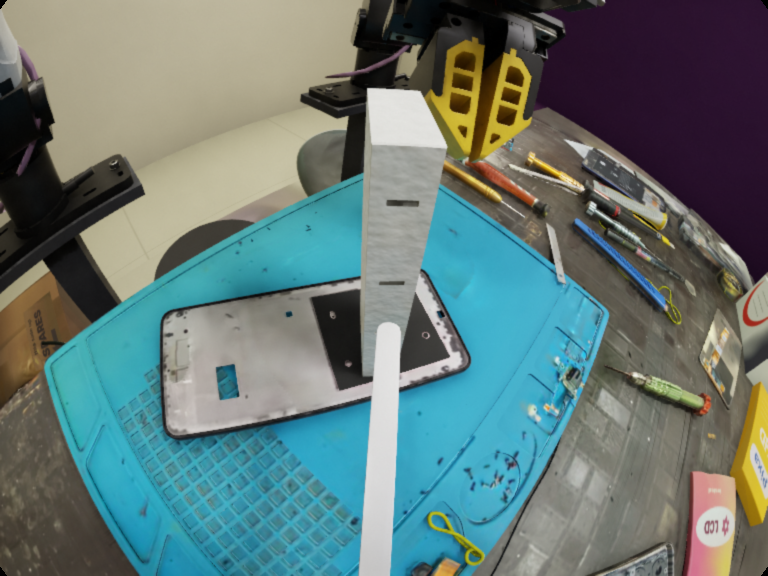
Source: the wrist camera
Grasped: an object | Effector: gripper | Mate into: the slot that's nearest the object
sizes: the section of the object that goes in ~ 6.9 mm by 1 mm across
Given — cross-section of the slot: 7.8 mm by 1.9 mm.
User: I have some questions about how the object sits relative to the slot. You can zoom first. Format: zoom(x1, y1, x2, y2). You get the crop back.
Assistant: zoom(240, 250, 450, 460)
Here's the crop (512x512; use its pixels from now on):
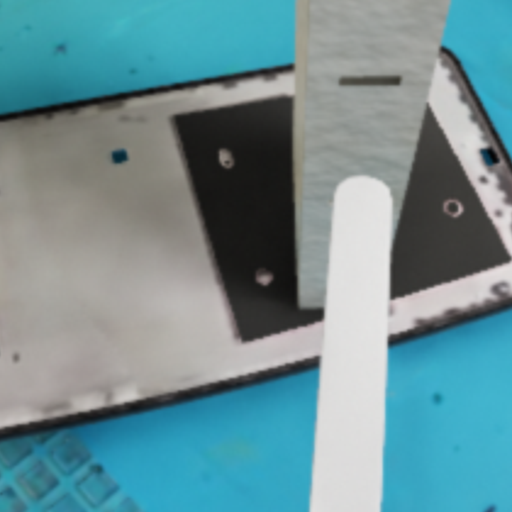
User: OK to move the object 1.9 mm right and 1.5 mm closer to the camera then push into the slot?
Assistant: Not yet. Swing the object's back end 7° right, pivoting on its leading end. Then make that move, and guide it straight in.
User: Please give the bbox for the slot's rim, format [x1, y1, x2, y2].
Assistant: [338, 76, 402, 86]
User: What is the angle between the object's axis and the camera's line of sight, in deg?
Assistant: 60°
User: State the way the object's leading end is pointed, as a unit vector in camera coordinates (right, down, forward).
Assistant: [0.05, -0.81, 0.58]
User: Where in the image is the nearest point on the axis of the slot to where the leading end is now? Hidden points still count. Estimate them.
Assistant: (379, 169)
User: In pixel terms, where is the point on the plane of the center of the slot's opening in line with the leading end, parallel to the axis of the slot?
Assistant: (356, 89)
